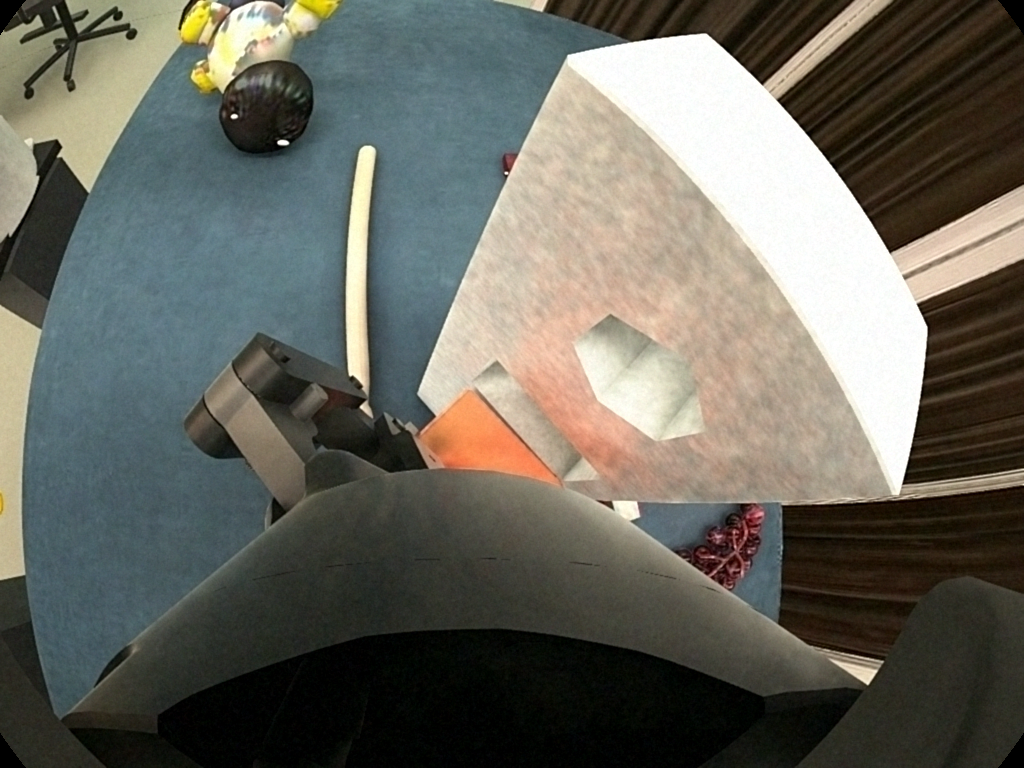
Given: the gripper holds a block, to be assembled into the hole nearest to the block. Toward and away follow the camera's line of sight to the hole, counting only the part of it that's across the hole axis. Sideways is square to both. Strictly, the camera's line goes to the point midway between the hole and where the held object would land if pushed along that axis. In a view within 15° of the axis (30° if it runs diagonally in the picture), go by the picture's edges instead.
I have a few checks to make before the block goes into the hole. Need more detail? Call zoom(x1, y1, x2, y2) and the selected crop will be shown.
zoom(410, 290, 650, 530)
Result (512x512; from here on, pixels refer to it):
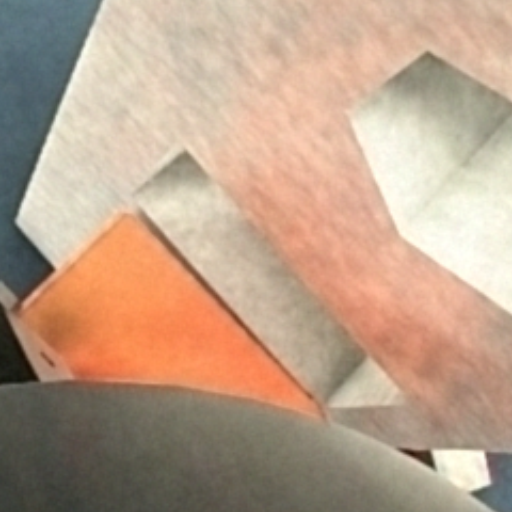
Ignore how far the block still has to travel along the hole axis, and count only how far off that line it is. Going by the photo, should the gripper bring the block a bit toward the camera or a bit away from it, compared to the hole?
A bit toward the camera, 4.6 mm.
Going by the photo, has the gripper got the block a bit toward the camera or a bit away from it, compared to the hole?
A bit away from the camera, 4.6 mm.
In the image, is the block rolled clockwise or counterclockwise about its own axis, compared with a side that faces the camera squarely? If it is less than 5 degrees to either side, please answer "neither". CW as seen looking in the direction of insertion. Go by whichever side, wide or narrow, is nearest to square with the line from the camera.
clockwise
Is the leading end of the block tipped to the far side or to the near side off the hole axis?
near side
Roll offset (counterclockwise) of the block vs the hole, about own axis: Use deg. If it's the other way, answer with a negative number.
-3
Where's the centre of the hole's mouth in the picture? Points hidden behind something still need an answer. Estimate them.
[259, 291]
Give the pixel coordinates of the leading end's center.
[230, 317]
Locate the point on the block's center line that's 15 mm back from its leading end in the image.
[174, 372]
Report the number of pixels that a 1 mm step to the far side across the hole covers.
1.8
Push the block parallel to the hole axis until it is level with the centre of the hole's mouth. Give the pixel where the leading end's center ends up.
[252, 296]
